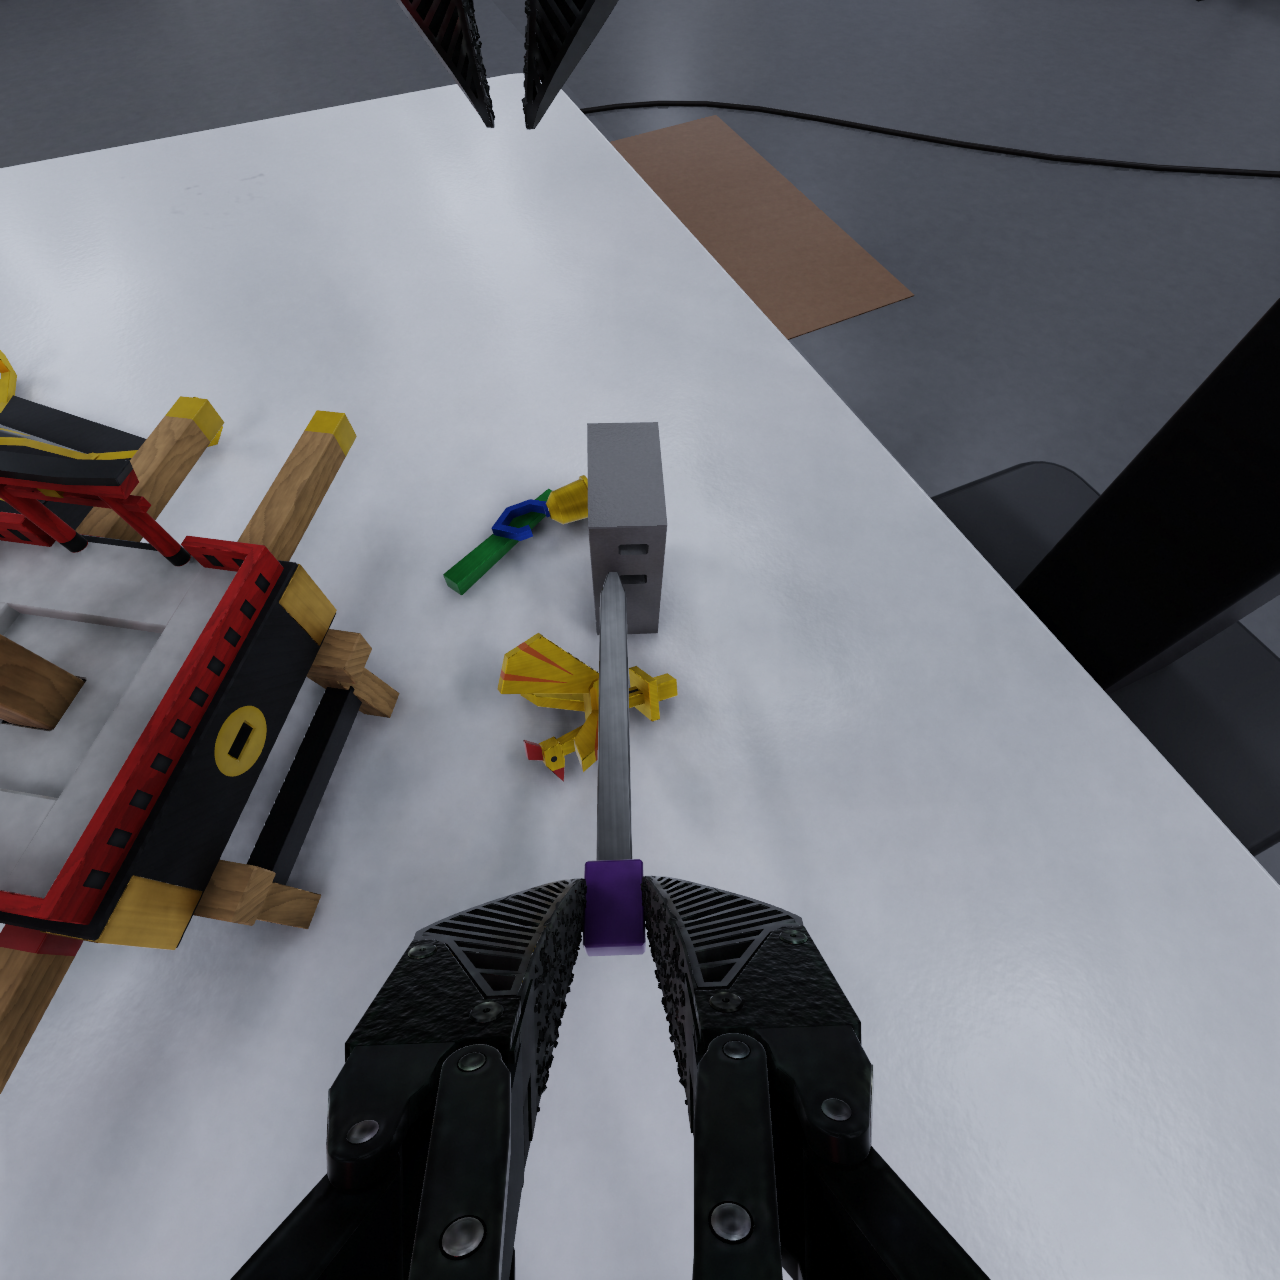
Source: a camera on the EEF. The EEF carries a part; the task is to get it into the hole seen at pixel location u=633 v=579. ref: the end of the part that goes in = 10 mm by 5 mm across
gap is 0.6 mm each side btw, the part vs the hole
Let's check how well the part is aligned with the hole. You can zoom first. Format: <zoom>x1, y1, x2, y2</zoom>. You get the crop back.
<zoom>550, 550, 680, 680</zoom>
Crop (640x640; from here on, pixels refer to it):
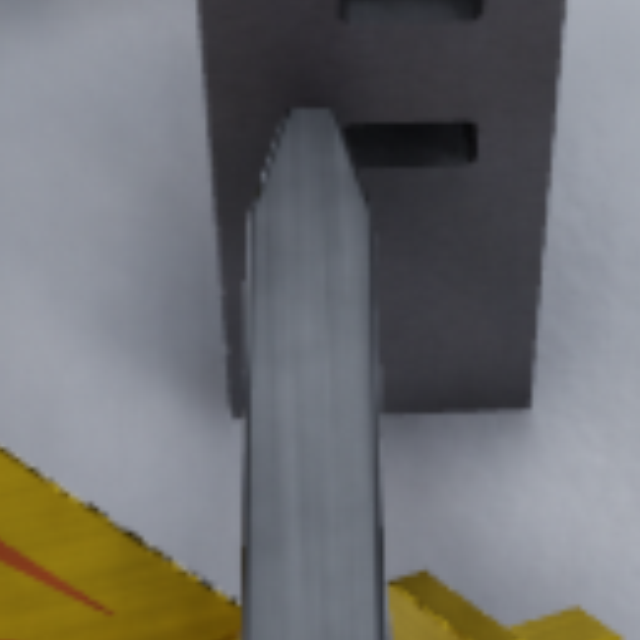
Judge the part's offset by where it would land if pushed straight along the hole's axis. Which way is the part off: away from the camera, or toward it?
toward
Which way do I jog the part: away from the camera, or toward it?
away
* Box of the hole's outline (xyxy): [339, 120, 478, 169]
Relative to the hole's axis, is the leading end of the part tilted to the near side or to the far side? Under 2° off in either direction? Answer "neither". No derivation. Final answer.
Far side
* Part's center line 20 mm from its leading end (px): [312, 311]
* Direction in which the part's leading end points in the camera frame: [-0.03, -0.78, 0.63]
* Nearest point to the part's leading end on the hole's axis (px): [409, 156]
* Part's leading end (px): [311, 124]
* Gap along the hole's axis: 1 mm
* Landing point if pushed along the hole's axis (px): [311, 113]
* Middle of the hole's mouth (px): [408, 145]
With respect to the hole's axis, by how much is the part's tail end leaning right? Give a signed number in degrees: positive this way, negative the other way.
-1.0
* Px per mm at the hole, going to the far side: 7.1
